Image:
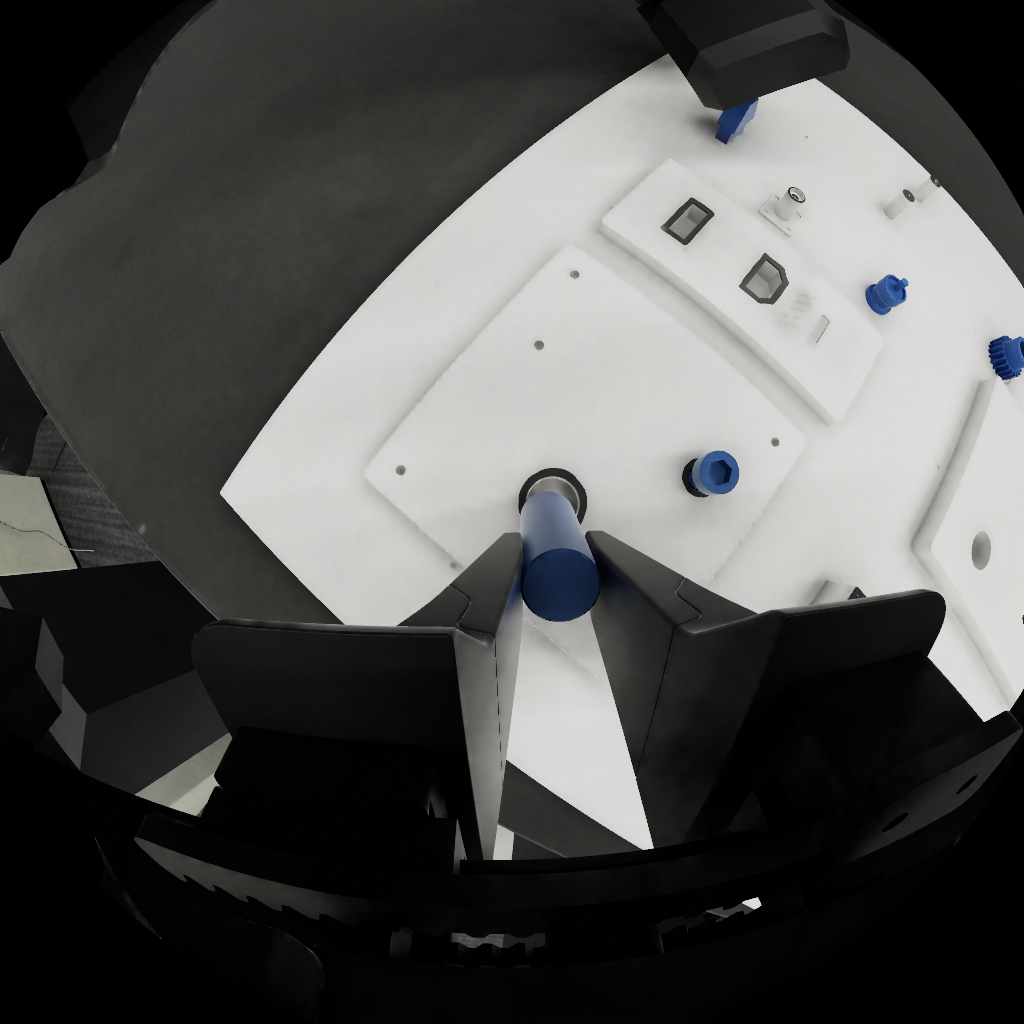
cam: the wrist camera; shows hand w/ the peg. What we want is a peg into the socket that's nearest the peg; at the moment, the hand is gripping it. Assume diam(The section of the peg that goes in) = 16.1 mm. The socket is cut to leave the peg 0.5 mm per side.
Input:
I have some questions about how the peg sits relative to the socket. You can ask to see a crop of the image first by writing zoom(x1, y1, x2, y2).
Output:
zoom(390, 430, 610, 650)
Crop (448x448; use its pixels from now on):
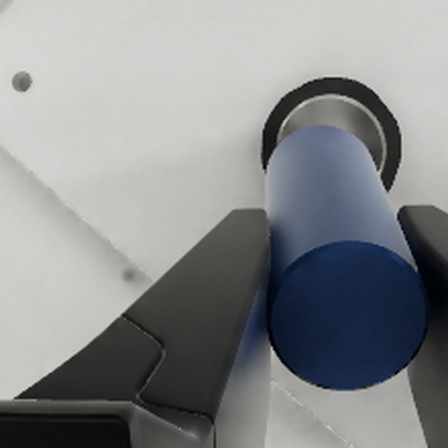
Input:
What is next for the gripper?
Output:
Tilt the peg's top 2 degrees left and 16 degrees up in the image, pivoting on its lower end. Shift the peg 2 mm right and 4 mm up in the image. Then guide it straight in.
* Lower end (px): [320, 178]
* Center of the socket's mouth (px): [331, 149]
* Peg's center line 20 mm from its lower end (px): [329, 221]
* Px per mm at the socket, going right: 6.5
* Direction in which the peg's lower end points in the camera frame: [0.02, -0.26, 0.97]
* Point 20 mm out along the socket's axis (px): [335, 144]
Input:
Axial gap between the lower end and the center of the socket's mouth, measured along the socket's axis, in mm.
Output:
Unclear from nearly end-on: roughly 7 to 22 mm. A look from the side would settle it.
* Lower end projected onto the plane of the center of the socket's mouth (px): [319, 178]
